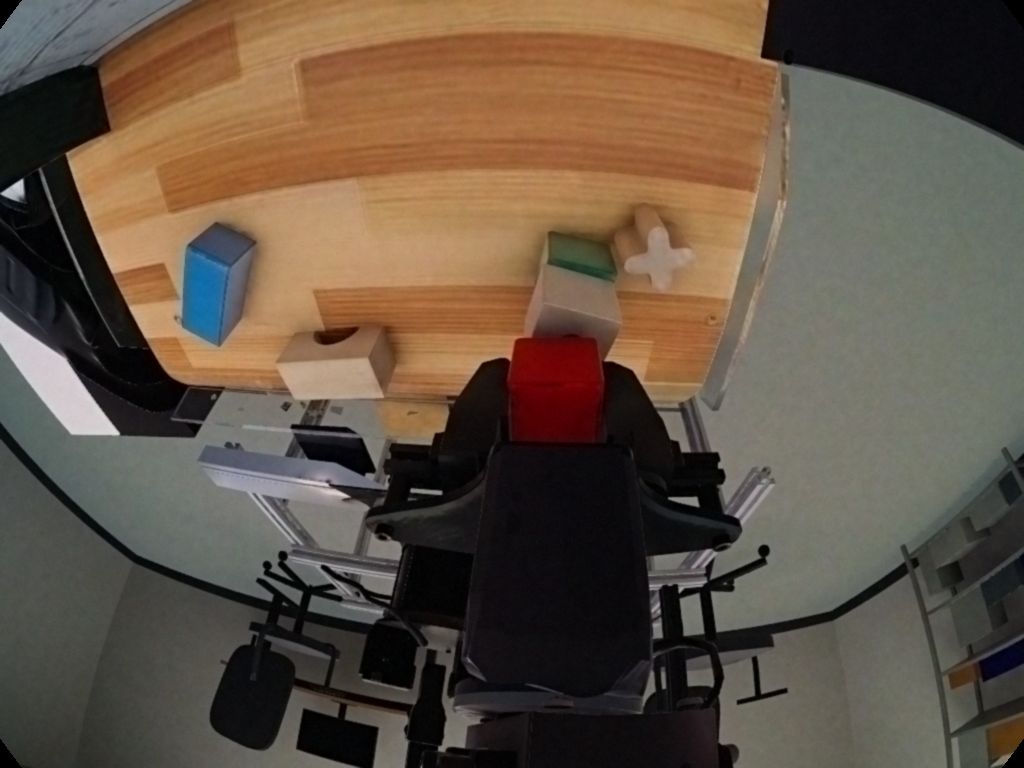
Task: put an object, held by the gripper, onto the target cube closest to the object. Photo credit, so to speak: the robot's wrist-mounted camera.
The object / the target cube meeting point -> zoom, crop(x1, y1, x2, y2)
crop(440, 230, 680, 470)
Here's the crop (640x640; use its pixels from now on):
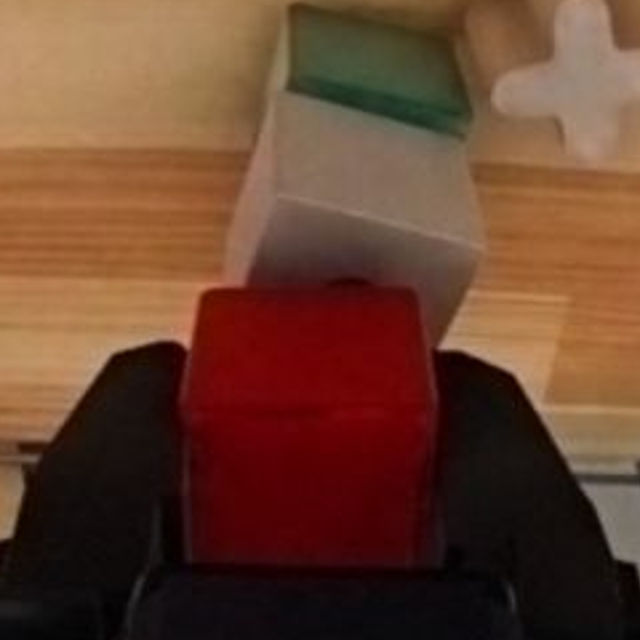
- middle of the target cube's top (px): (349, 305)
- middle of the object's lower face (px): (308, 377)
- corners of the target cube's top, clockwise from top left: (273, 192), (492, 250), (414, 402), (215, 358)
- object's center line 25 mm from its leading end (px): (309, 491)
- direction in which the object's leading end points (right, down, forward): [0.08, -0.57, 0.81]
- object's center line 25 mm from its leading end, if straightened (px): (311, 514)
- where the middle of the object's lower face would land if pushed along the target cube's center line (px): (308, 352)

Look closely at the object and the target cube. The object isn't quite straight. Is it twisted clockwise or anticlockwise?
anticlockwise

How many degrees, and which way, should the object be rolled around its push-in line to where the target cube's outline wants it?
17.4° clockwise.

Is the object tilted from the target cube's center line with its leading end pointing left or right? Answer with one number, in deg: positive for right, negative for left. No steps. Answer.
0.2

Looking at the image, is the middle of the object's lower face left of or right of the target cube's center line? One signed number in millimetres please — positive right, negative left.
-6.2

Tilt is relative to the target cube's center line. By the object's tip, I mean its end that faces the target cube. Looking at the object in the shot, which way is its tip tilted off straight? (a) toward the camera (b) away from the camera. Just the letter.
b

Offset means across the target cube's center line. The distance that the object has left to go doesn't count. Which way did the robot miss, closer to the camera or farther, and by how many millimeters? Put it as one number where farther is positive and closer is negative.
+8.2 mm

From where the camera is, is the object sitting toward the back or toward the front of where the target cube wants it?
back
